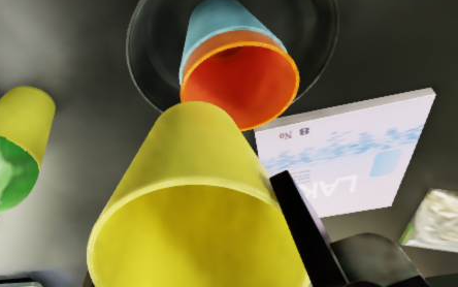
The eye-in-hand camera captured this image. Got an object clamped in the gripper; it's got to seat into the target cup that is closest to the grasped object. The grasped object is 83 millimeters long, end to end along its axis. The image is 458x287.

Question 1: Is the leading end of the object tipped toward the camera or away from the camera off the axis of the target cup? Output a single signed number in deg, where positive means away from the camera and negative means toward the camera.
19
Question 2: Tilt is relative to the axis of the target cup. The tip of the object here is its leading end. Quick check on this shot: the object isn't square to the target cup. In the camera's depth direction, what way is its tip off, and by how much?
Away from the camera, 19°
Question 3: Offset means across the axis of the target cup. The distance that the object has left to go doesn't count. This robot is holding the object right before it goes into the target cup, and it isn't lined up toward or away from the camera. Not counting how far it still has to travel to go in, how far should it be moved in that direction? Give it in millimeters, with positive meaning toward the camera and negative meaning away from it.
+11.1 mm
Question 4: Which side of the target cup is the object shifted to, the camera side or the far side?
The far side, 11.1 mm.
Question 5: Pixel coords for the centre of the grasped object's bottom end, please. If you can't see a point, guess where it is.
[194, 139]
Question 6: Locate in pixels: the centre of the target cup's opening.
[239, 93]
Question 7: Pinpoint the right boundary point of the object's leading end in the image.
[237, 132]
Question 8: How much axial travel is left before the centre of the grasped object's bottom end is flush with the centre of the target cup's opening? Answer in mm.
22.6 mm
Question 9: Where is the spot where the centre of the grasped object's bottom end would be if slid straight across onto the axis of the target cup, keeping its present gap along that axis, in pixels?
[246, 118]
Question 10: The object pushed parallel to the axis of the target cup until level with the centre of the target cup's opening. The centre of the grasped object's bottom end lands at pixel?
[192, 113]
